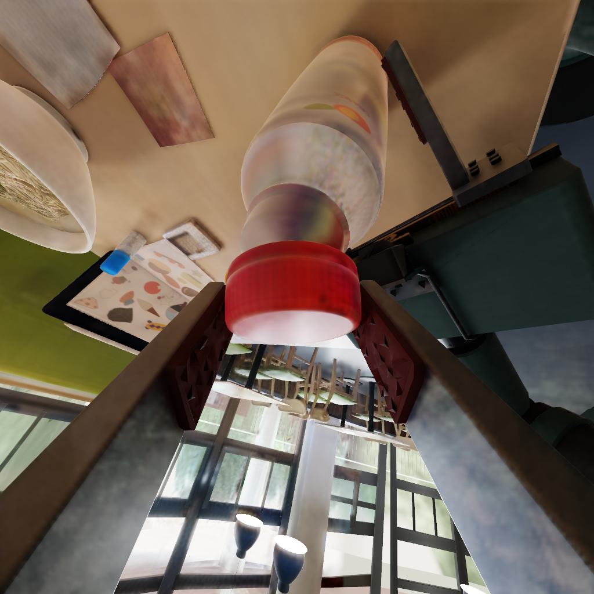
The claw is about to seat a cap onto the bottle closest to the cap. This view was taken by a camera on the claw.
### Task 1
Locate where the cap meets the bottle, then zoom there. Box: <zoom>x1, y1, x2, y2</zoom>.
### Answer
<zoom>250, 160, 470, 380</zoom>
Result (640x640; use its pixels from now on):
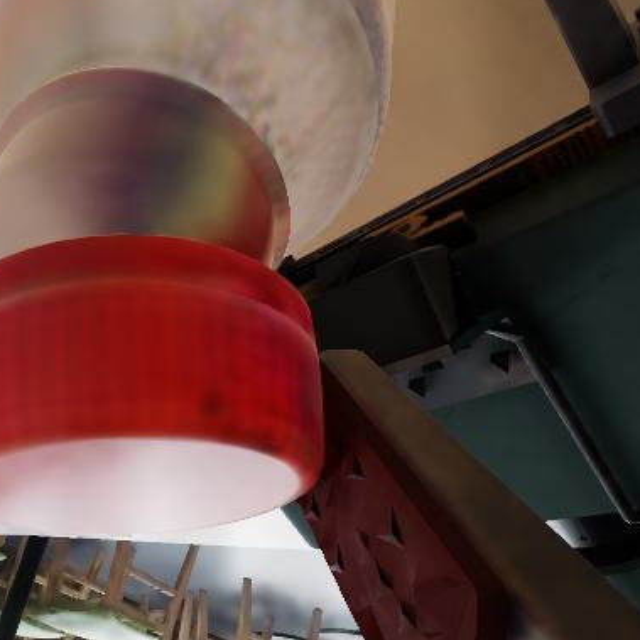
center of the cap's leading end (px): [124, 349]
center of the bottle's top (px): [111, 289]
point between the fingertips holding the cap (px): [124, 421]
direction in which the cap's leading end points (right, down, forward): [-0.03, -0.91, 0.41]
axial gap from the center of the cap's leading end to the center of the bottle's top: 8 mm
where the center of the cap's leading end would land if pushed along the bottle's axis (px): [141, 294]
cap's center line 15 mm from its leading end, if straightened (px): [88, 465]
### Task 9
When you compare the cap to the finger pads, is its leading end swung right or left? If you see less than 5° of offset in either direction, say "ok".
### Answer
ok
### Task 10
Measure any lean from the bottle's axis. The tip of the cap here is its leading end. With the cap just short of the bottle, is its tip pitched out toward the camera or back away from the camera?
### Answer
Out toward the camera
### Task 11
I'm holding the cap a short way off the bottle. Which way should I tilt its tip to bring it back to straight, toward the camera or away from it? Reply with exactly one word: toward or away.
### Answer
away
